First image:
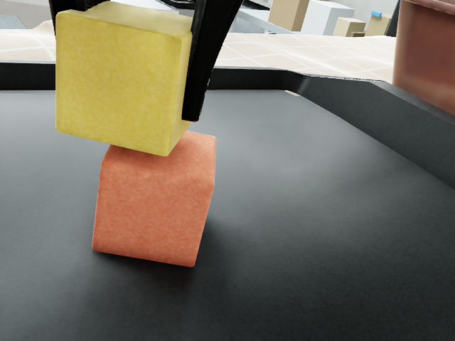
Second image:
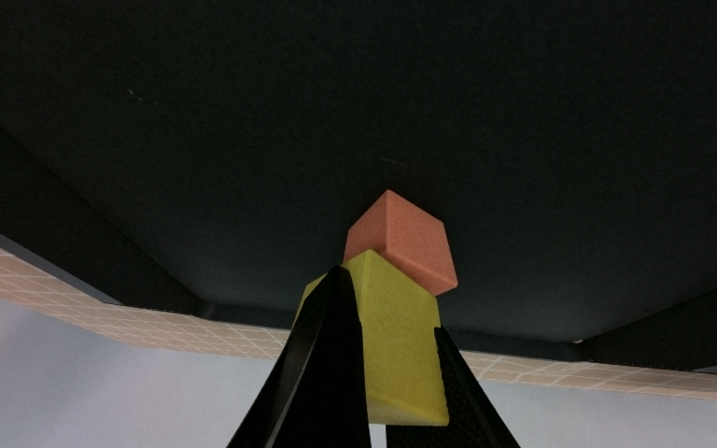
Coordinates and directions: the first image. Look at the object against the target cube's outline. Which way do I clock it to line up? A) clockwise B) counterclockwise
B

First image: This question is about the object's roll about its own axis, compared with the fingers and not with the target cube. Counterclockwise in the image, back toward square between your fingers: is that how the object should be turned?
Yes

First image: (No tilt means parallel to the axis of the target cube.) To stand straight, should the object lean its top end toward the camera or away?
toward

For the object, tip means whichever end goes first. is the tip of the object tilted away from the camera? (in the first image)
no

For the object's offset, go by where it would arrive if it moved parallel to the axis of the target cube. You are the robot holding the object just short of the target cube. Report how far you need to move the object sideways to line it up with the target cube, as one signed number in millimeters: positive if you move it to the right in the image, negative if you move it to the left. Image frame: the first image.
+11.7 mm

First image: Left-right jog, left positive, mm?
-11.7 mm

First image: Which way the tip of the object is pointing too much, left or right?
It points too much to the right.

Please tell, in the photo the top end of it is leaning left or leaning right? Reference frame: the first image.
left
